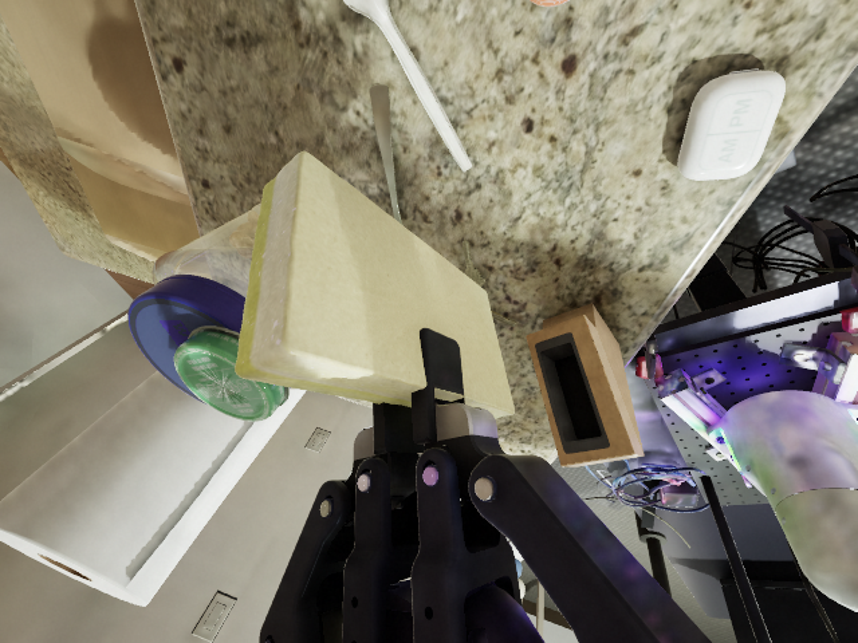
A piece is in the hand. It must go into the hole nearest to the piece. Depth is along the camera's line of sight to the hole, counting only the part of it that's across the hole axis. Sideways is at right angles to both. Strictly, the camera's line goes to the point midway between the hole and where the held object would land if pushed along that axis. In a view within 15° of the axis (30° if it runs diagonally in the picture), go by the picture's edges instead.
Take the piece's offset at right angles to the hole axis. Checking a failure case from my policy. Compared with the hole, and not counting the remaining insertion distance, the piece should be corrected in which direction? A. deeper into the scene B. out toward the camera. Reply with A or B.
B
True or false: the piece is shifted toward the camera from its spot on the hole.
False
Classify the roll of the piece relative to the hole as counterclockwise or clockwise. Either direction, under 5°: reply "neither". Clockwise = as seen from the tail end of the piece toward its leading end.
neither
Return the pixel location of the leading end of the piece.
x=481, y=354
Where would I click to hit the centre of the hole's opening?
x=568, y=390
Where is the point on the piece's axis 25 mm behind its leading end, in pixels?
x=454, y=340
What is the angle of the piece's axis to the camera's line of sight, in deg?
33.0
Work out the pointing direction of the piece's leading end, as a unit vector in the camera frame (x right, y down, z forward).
[0.60, 0.32, 0.73]
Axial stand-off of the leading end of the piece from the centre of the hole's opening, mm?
Hard to tell at this size: roughly 112 to 142 mm. A closer look would help.
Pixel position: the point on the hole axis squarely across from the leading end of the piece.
x=496, y=352
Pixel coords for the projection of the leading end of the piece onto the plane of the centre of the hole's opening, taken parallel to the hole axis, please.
x=557, y=391
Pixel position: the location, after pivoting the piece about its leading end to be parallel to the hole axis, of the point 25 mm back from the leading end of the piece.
x=455, y=341
